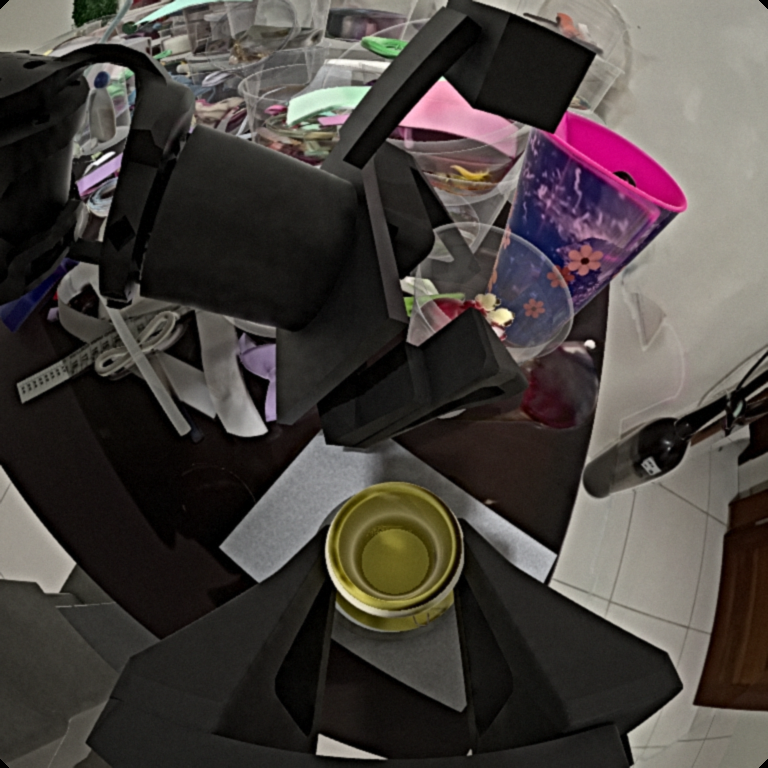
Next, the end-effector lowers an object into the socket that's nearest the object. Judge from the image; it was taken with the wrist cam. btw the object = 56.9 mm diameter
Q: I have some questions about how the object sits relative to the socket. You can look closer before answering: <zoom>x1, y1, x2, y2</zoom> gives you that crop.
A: <zoom>210, 400, 540, 730</zoom>
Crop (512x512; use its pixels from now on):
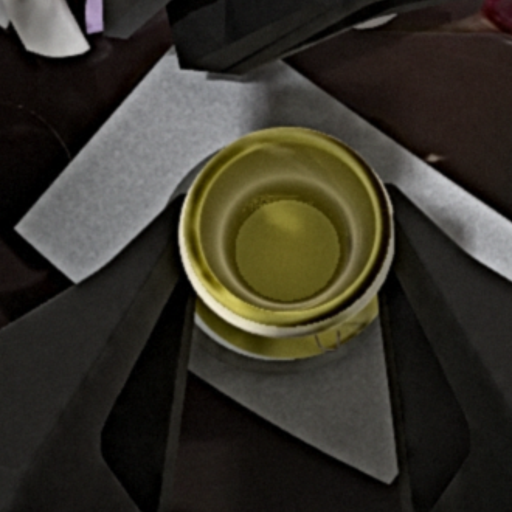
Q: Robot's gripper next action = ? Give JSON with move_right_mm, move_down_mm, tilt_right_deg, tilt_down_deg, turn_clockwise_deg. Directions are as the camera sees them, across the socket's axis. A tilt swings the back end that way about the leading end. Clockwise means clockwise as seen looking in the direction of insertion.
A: {"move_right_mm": -0.5, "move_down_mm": 1.0, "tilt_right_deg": 10, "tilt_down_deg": 4, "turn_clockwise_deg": 0}
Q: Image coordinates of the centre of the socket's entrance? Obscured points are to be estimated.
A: [282, 255]
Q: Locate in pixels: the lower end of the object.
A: [287, 251]
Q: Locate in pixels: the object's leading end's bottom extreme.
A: [287, 358]
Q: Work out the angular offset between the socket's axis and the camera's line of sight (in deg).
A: 9.4
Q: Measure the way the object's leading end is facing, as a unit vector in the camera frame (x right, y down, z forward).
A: [0.04, 0.52, 0.85]
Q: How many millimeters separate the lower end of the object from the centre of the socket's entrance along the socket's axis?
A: Can't tell exactly from nearly end-on: about 0 to 9 mm. A side view would help.
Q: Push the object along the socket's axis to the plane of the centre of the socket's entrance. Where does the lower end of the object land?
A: [283, 251]
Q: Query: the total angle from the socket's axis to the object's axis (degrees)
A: 11.1
